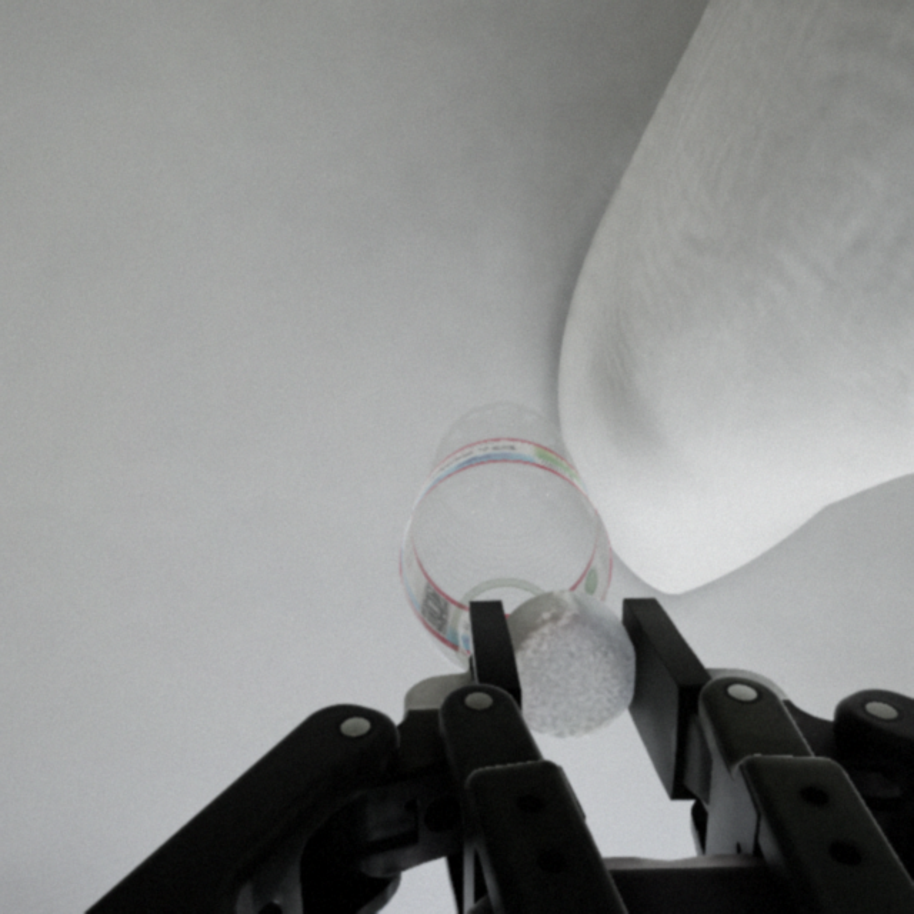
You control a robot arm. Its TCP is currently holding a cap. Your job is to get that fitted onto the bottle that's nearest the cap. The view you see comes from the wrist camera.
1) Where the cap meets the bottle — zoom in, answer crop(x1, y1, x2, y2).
crop(390, 440, 760, 810)
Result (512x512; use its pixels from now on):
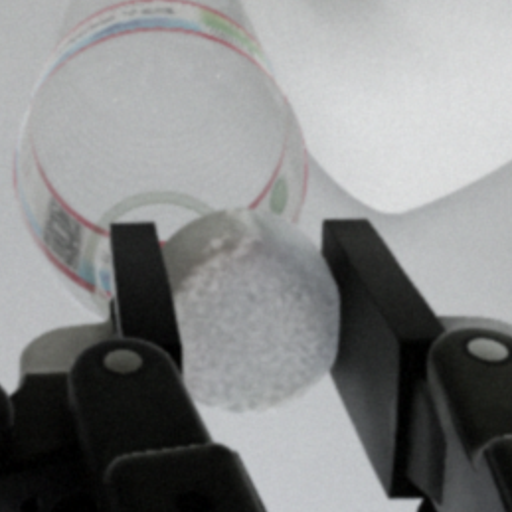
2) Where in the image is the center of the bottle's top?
(162, 293)
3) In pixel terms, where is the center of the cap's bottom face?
(236, 294)
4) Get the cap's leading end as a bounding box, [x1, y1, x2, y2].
[143, 206, 328, 378]
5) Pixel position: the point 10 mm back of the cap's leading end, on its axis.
(248, 326)
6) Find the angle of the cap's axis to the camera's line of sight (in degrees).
28°
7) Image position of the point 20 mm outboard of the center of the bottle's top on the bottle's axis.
(164, 355)
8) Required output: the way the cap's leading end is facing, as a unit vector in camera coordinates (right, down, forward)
[-0.04, -0.21, 0.98]
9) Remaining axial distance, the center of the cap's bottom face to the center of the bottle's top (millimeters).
14.6 mm
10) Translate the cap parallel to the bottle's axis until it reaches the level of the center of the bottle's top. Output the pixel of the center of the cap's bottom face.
(229, 253)
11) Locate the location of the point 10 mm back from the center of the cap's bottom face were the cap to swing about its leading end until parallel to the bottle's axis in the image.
(242, 326)
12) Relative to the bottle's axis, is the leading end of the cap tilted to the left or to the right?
left
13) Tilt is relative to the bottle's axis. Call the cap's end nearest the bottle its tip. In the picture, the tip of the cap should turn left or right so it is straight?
right
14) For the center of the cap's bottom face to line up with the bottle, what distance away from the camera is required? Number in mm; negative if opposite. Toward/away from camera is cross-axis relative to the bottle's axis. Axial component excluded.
6.2
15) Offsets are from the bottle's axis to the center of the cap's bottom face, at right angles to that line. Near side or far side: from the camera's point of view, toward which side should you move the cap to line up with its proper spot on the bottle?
Far side
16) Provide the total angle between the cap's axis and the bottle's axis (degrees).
5°
